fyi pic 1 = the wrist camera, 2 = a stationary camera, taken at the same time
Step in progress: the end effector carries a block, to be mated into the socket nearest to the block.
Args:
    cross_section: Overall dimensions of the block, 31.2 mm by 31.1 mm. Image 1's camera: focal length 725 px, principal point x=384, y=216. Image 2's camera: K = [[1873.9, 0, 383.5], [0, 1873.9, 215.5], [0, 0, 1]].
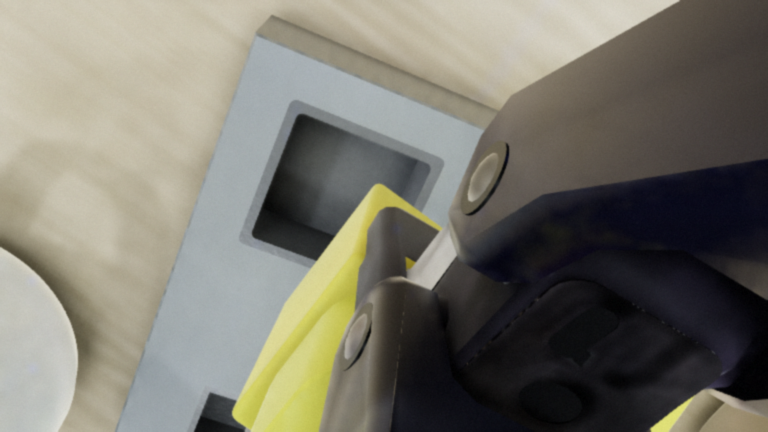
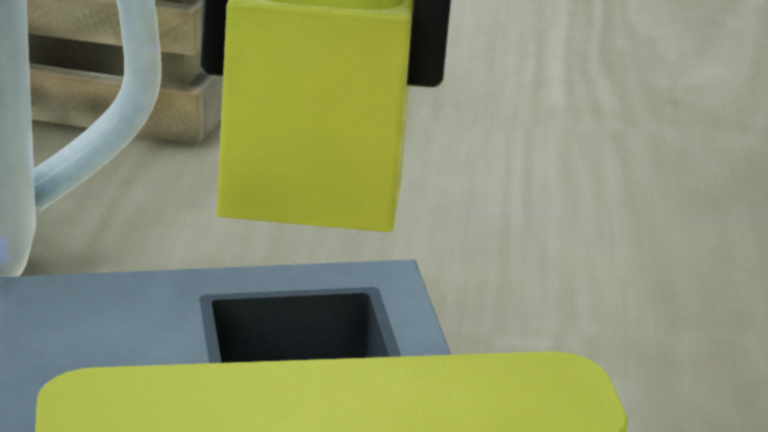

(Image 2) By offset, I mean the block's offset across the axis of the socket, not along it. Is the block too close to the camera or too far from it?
Too close

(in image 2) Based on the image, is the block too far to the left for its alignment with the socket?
No

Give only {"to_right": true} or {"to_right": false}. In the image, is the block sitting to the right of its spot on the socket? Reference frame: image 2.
{"to_right": true}

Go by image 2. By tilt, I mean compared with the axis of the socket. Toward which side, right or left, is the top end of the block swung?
right

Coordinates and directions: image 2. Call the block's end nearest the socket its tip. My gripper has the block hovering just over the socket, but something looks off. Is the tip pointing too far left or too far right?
Too far left.

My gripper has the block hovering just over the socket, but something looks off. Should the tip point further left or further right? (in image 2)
Further right.

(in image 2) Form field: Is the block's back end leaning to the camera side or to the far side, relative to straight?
The back end leans 8° to the far side.

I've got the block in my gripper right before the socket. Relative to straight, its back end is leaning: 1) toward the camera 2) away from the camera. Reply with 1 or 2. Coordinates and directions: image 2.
2

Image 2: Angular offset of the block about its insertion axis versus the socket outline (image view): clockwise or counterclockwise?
clockwise

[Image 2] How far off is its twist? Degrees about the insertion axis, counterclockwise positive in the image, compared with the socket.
-13

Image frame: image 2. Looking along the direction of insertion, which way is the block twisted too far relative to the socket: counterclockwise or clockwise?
clockwise
